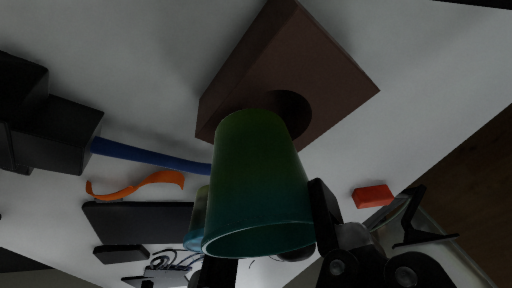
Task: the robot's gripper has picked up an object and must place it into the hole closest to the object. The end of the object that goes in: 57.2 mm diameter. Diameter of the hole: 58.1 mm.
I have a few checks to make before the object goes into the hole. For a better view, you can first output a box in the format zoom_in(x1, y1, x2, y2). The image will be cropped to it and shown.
zoom_in(130, 48, 370, 288)
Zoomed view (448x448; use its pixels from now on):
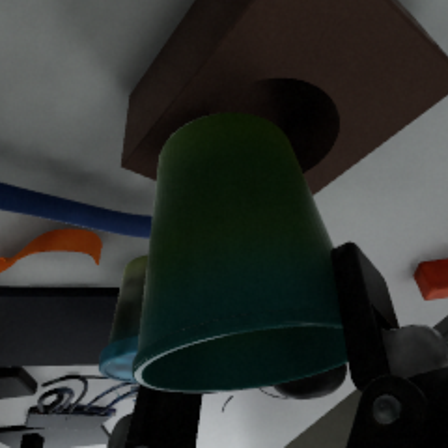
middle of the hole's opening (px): (270, 138)
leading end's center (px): (225, 158)
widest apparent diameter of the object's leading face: 130 px
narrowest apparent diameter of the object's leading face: 86 px
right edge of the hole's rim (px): (339, 125)
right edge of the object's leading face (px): (289, 146)
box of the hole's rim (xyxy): [199, 77, 339, 184]
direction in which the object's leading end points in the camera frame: [-0.13, -0.78, 0.61]
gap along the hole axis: 9.2 mm
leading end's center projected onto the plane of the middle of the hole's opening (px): (223, 143)
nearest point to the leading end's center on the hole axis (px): (273, 153)

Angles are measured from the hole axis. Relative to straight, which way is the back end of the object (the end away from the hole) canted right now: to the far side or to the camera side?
Far side
